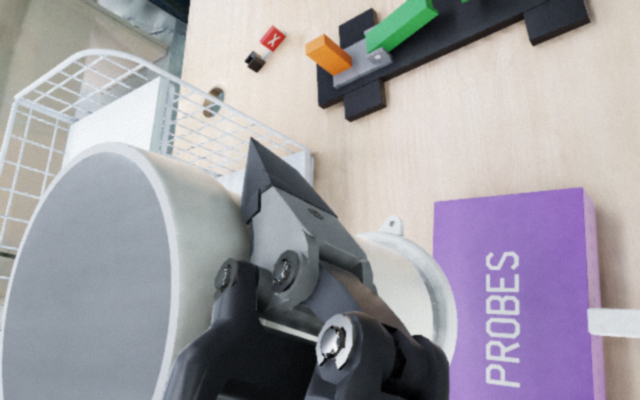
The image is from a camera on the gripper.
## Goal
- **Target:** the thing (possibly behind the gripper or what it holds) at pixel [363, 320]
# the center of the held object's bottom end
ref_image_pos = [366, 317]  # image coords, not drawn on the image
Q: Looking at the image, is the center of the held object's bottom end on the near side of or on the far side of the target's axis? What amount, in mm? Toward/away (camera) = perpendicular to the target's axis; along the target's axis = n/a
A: 9.6 mm to the near side
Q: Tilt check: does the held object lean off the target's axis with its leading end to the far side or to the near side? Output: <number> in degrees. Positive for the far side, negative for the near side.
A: 0
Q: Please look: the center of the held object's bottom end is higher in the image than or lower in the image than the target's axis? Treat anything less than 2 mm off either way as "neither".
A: neither
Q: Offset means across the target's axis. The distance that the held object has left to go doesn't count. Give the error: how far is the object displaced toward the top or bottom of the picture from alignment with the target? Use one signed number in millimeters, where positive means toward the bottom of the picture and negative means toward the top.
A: -1.3 mm
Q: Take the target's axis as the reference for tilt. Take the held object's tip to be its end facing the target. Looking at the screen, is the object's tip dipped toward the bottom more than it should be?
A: No
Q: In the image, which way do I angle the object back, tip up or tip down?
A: Tip down
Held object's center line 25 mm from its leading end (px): [334, 316]
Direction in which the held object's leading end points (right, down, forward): [0.62, 0.19, 0.76]
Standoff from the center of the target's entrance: 12.5 mm
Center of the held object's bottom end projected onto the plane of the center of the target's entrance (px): [380, 319]
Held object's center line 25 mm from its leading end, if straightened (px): [335, 312]
